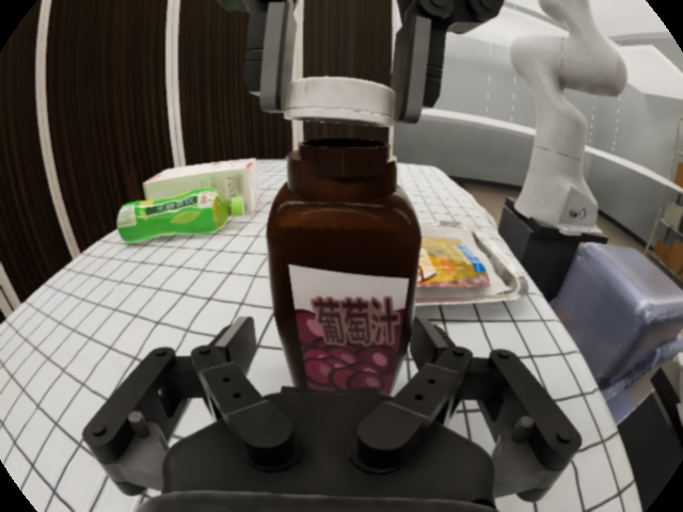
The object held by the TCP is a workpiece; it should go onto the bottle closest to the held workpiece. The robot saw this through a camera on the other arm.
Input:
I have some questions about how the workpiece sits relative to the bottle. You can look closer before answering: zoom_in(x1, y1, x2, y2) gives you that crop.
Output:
zoom_in(260, 0, 470, 210)
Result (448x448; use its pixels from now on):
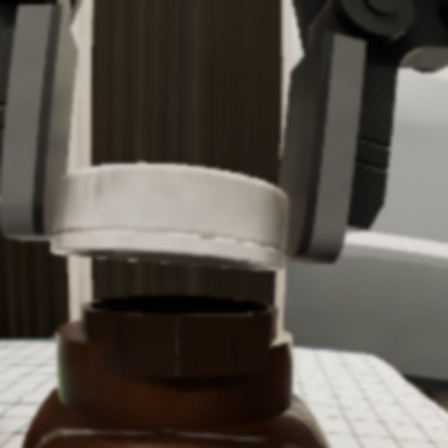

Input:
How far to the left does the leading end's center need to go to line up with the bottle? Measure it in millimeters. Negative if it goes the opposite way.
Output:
-2.0

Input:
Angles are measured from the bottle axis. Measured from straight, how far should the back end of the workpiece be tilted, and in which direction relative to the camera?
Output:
5°, toward the camera

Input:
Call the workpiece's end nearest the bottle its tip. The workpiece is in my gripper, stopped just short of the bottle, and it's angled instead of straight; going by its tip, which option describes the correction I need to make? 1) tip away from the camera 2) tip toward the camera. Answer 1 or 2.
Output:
1

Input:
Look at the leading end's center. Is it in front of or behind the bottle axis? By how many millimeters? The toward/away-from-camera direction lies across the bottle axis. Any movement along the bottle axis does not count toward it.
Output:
Hard to tell from this view: somewhere between 9.0 mm in front and 6.0 mm behind. I'd look again from closer, or from another side.

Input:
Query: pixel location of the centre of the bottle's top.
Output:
(179, 303)

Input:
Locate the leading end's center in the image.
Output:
(167, 258)

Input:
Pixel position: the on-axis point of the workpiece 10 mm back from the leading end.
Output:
(172, 201)

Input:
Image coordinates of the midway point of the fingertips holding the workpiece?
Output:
(172, 206)

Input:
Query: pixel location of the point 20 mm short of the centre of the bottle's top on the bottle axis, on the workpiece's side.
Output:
(180, 187)

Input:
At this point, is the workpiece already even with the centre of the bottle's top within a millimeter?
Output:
No

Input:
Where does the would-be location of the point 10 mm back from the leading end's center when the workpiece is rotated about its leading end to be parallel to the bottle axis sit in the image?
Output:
(168, 200)

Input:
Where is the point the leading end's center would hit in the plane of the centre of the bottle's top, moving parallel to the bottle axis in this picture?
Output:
(167, 302)

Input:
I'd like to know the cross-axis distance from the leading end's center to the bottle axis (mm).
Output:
2.4 mm

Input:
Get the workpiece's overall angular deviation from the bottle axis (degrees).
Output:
6°
